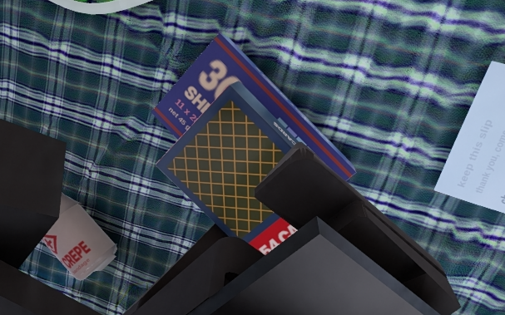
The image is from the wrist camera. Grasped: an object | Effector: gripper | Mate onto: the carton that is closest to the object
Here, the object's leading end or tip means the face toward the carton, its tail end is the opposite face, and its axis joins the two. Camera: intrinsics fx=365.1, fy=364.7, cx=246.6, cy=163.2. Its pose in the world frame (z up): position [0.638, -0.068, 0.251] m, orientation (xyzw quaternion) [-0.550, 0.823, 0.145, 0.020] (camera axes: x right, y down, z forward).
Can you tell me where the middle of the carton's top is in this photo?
(249, 141)
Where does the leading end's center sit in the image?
(261, 178)
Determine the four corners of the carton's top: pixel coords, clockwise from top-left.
(219, 31), (357, 172), (276, 241), (149, 112)
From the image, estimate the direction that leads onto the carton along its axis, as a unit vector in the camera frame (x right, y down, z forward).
[0.19, -0.22, 0.96]
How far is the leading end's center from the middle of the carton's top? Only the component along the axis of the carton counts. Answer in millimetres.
Can't tell exactly when looking along the axis: roughly 16 to 39 mm. A look from the side would help.
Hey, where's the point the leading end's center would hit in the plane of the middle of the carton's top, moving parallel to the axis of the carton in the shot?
(268, 166)
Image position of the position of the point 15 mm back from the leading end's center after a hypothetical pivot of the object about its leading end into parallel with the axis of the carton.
(256, 186)
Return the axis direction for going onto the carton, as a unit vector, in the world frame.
[0.00, 0.00, -1.00]
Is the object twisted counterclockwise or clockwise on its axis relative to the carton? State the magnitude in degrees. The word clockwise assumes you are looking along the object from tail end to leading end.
clockwise, 1°
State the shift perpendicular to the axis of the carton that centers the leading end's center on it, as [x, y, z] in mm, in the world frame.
[19.1, 4.8, 0.0]
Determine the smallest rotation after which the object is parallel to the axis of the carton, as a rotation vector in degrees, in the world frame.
[5, 5, 0]
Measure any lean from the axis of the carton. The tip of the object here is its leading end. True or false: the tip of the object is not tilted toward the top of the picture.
False
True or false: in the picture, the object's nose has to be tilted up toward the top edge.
False
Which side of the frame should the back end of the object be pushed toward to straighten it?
Right
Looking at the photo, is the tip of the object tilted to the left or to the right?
To the right.
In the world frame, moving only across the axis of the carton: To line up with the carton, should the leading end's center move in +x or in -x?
+x
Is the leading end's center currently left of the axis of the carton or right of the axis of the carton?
right
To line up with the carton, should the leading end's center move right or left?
left
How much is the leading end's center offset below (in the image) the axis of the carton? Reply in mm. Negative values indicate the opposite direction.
15.5
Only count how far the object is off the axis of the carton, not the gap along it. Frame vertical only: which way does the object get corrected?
Toward the top
